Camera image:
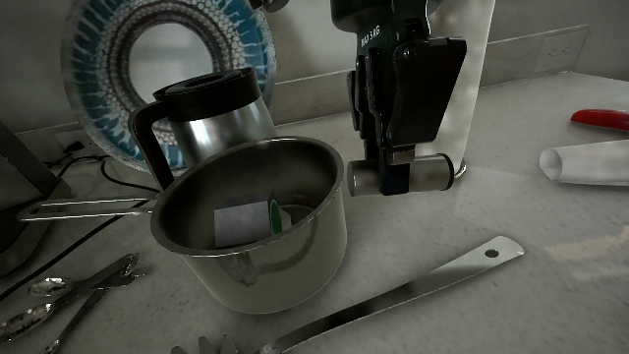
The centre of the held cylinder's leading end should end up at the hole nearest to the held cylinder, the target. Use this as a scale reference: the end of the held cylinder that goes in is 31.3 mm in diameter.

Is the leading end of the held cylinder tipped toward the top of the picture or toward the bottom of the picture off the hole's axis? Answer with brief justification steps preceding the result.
Leading end at [349, 179]
50 mm back along its center line: [407, 174]
If it were straight, that would be at [407, 168]
The difference has a component of 5.4 px toward the bottom of the picture
At about 1.16 px/mm, that's 5.4 / 1.16 = 4.7 mm
Its back end leans asin(4.7 / 50) = 5° that way, so its leading end points toward the top of the picture
So: Up
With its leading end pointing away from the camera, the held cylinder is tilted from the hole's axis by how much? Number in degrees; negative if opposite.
-4
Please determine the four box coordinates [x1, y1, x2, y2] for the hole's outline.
[271, 202, 281, 242]
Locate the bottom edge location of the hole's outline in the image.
[280, 242]
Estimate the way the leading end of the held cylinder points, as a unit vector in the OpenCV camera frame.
[-1.00, 0.08, -0.02]
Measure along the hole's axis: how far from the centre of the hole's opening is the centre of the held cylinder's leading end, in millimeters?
69.9 mm
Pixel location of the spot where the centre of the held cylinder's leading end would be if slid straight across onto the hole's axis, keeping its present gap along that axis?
[354, 208]
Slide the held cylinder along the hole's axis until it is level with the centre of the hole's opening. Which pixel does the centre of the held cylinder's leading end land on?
[270, 193]
